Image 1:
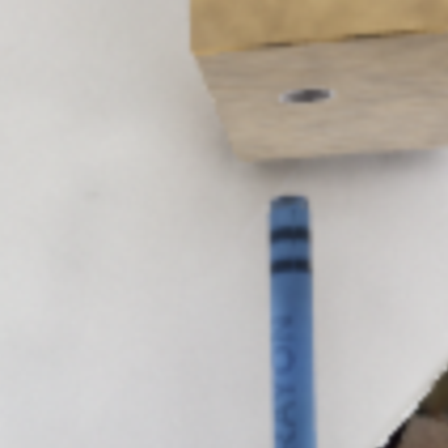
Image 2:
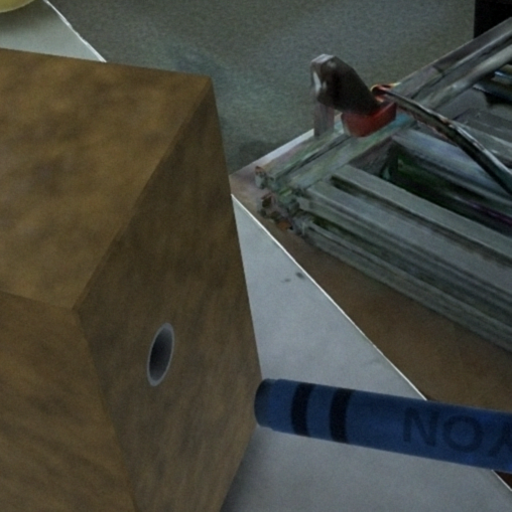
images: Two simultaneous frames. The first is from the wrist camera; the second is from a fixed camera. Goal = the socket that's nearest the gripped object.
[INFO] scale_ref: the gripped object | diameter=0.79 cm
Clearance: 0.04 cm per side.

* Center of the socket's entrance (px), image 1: (306, 96)
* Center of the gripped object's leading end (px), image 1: (288, 200)
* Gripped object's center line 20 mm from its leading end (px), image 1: (291, 306)
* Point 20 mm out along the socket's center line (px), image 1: (307, 207)
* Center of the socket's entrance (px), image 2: (160, 354)
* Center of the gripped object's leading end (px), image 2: (262, 402)
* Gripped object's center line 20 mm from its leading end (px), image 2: (393, 423)
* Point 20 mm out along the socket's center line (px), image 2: (279, 387)
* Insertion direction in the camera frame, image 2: [-0.84, -0.15, 0.52]
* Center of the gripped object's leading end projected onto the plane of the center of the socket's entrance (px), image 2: (152, 371)
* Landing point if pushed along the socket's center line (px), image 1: (287, 97)
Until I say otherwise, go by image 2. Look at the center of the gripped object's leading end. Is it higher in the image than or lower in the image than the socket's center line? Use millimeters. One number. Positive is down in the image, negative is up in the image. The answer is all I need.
2.9
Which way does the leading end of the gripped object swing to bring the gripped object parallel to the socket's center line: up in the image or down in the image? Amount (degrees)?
6° up
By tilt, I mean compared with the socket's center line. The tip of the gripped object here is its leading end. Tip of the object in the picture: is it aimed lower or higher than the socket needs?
lower
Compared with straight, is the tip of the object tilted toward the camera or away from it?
The tip is tilted 8° away from the camera.
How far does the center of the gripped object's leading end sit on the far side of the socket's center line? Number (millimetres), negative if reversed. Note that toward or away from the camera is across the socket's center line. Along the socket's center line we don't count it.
-1.9
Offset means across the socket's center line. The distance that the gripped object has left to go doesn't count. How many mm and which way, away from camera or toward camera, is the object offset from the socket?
1.9 mm toward the camera.
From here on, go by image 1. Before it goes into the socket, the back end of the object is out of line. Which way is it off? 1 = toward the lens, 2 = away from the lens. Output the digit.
1
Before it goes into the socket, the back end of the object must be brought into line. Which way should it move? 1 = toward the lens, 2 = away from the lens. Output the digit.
2
